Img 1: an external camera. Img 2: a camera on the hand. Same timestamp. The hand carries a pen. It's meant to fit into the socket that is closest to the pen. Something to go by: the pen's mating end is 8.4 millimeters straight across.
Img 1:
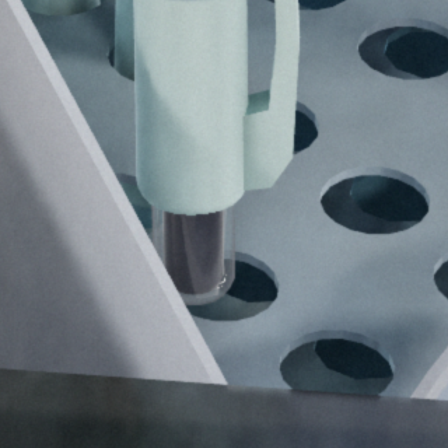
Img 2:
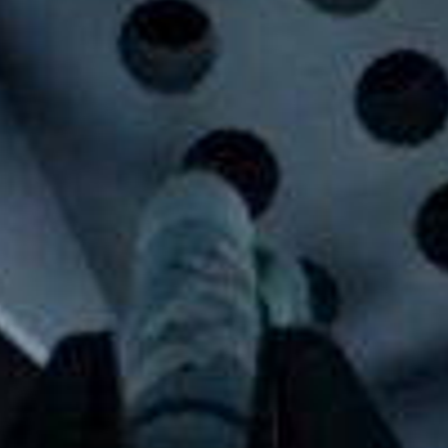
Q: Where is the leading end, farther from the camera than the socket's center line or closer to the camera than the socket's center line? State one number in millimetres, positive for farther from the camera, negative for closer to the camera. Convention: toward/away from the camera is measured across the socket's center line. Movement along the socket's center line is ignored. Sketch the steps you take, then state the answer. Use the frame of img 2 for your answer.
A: Img 2: leading end at (197, 201), socket at (230, 176)
Img 1: leading end at (194, 289), socket at (222, 286)
Let g be the gap along the axis, d the offset away from img 2's camera, and s the offset to the right in img 2
s ≈ -3.7 mm
In img 2 it looks 2.8 mm out along the axis: 0.32 g + 0.95 d + 0.03 s = 2.8
In img 1 it looks -0.4 mm out along the axis: 0.77 g - 0.61 d + 0.19 s = -0.4
Solving: g = 2.2 mm, d = 2.3 mm
Answer: 2.3

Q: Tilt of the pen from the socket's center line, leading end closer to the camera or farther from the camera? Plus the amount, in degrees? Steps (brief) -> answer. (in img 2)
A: If it were straight, the pen would be seen about 20° from end-on
It's seen about 11° from end-on
Its back end leans 20 - 11 = 9° closer to the camera, so its leading end points farther from the camera
Answer: farther, 9°

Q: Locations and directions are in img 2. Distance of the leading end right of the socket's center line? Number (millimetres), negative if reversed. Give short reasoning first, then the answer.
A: Leading end at (197, 201), socket at (230, 176)
Gap along the axis ≈ 2.2 mm
Pushed straight in, it lands at (197, 194)
Its miss has a component of 32.0 px left
Scale that way ≈ 8.6 px/mm
Offset = 32.0 / 8.6 = 3.7 mm
Answer: -3.7

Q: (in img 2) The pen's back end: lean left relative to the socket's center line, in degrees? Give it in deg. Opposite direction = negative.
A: -1

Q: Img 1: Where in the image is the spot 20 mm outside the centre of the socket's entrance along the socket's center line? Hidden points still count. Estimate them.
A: (226, 134)

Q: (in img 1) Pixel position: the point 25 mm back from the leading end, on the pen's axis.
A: (190, 76)

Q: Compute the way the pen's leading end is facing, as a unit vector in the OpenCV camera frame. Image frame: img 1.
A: [0.00, 0.88, 0.48]

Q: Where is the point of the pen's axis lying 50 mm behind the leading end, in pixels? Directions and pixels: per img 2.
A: (193, 318)

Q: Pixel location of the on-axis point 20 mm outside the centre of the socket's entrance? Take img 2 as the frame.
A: (229, 239)

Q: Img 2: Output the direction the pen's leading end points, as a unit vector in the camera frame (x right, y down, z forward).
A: [0.01, 0.00, 1.00]

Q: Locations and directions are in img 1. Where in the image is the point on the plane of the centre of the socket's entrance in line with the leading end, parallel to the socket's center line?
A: (193, 306)

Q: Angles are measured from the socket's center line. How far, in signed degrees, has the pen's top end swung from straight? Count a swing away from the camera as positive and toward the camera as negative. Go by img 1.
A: +8°

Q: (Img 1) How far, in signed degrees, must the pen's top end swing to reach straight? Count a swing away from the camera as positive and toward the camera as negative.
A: -8°

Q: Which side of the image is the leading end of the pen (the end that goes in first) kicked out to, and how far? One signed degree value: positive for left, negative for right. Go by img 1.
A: -2°

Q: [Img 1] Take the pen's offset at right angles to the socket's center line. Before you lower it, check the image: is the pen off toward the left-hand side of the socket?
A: Yes

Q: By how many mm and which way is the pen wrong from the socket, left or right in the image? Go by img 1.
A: 2.9 mm left
